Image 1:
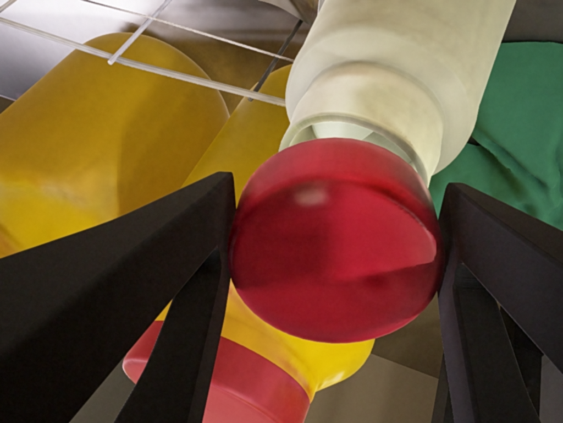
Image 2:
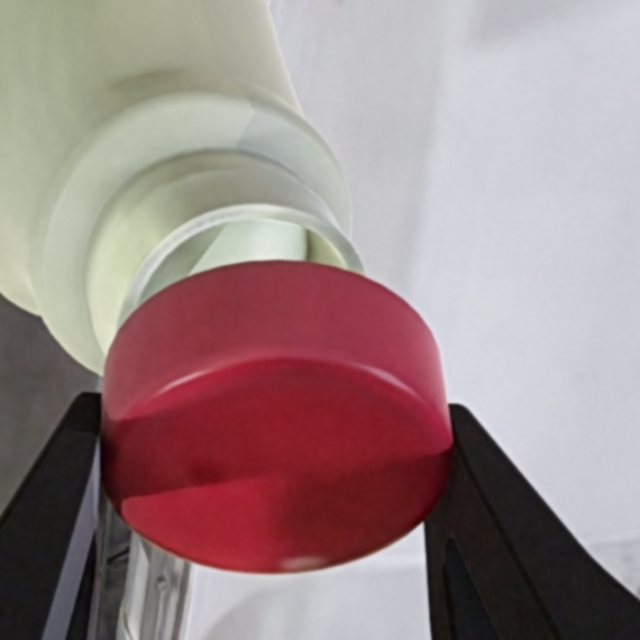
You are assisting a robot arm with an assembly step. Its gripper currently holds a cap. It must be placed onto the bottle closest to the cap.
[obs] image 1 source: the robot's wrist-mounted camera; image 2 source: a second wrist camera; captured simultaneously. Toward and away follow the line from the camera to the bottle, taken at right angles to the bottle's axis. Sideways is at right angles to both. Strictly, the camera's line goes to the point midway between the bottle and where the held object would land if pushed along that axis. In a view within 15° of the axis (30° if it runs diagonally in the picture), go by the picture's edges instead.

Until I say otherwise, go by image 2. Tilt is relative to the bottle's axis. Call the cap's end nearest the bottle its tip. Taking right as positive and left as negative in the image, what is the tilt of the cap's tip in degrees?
22°

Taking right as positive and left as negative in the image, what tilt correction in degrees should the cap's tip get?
-22°

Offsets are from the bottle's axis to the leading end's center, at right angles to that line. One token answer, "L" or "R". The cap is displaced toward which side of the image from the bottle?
L

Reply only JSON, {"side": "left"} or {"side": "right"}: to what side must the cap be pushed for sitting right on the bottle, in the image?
{"side": "right"}

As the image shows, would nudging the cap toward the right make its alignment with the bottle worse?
No

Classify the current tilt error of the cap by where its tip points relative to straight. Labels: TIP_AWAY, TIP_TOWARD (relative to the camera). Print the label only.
TIP_TOWARD

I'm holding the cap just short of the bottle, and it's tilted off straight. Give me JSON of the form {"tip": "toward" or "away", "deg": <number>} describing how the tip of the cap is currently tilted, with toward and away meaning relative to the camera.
{"tip": "toward", "deg": 7}

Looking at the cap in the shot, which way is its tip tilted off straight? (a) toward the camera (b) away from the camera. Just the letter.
a
